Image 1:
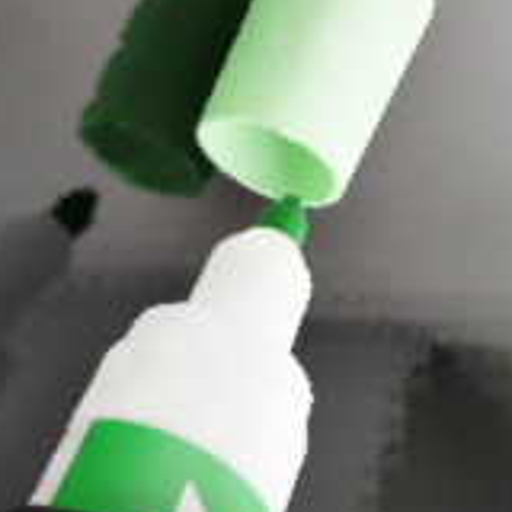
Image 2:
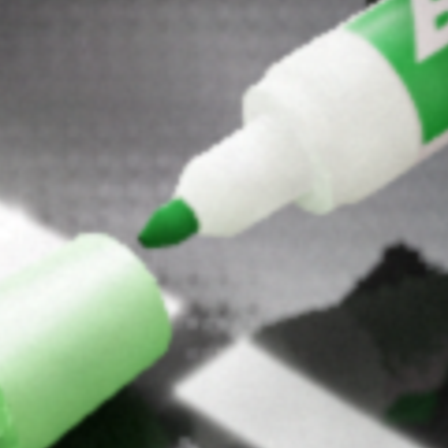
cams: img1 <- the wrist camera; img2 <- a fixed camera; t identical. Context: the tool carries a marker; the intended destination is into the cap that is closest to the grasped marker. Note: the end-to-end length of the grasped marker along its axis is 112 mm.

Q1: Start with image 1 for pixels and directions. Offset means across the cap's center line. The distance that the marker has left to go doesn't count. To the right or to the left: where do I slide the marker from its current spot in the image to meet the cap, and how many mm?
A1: To the left, 3.7 mm
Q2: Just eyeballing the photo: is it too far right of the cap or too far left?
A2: It's too far right.
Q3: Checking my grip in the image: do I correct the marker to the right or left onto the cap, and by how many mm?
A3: Left, 3.7 mm
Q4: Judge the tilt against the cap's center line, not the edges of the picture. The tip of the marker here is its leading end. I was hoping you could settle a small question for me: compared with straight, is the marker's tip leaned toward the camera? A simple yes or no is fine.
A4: No
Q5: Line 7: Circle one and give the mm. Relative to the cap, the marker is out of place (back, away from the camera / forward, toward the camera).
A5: Forward, toward the camera, 3.4 mm
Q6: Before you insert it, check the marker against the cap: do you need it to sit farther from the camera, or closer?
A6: Farther
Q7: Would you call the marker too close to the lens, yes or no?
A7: Yes
